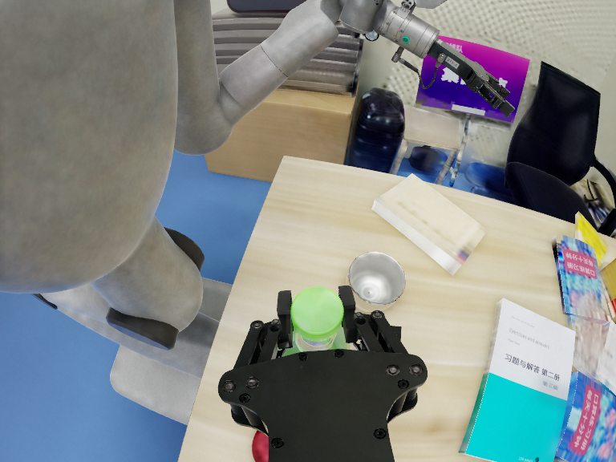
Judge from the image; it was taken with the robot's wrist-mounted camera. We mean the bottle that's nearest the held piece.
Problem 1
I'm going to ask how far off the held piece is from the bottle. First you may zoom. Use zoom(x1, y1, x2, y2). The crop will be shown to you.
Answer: zoom(270, 280, 370, 380)
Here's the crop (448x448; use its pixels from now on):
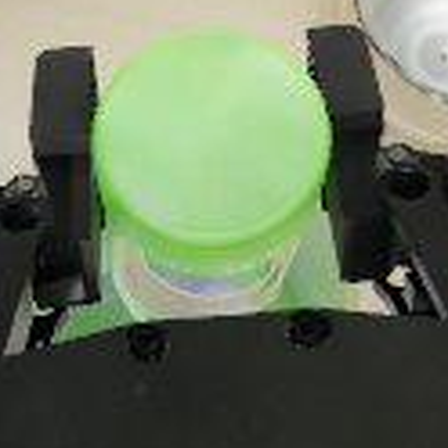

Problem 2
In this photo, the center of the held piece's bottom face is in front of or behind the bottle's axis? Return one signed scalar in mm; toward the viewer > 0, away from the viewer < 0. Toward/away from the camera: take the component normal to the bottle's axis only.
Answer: -5

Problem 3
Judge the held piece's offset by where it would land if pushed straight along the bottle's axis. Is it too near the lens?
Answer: No

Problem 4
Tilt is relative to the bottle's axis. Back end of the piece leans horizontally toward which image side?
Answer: Left

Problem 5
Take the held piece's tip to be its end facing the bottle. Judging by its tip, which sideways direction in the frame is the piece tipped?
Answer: Right

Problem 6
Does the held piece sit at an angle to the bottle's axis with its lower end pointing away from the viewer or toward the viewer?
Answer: away
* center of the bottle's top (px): (211, 222)
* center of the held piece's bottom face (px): (210, 171)
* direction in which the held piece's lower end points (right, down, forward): [0.05, 0.56, 0.83]
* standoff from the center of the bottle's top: 8 mm
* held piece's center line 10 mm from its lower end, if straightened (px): (215, 147)
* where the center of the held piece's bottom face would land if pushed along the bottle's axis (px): (206, 188)
